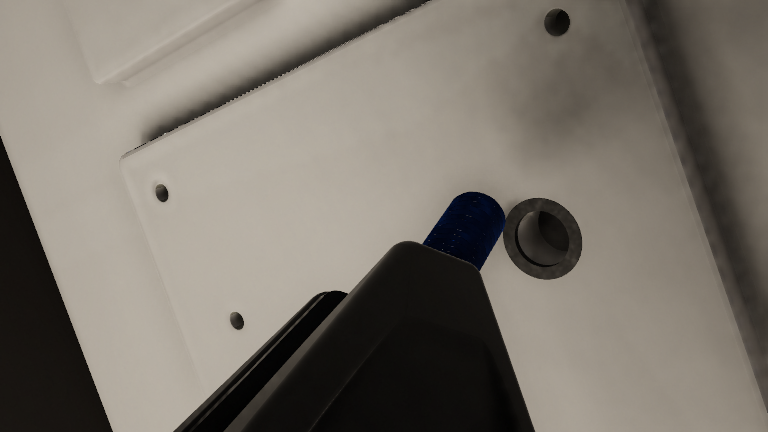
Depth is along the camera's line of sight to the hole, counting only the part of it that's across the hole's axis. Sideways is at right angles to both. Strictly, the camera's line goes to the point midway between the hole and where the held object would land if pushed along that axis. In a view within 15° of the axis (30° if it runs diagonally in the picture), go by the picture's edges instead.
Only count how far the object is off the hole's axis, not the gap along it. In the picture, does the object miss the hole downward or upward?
It misses upward in the picture.

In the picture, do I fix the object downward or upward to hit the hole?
Fix it downward in the picture.

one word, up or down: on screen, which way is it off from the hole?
up

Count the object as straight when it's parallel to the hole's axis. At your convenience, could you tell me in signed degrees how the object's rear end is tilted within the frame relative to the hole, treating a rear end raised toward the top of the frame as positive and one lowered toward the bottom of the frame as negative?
-17°

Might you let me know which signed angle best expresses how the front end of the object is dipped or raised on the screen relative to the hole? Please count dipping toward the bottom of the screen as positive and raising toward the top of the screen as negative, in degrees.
-17°
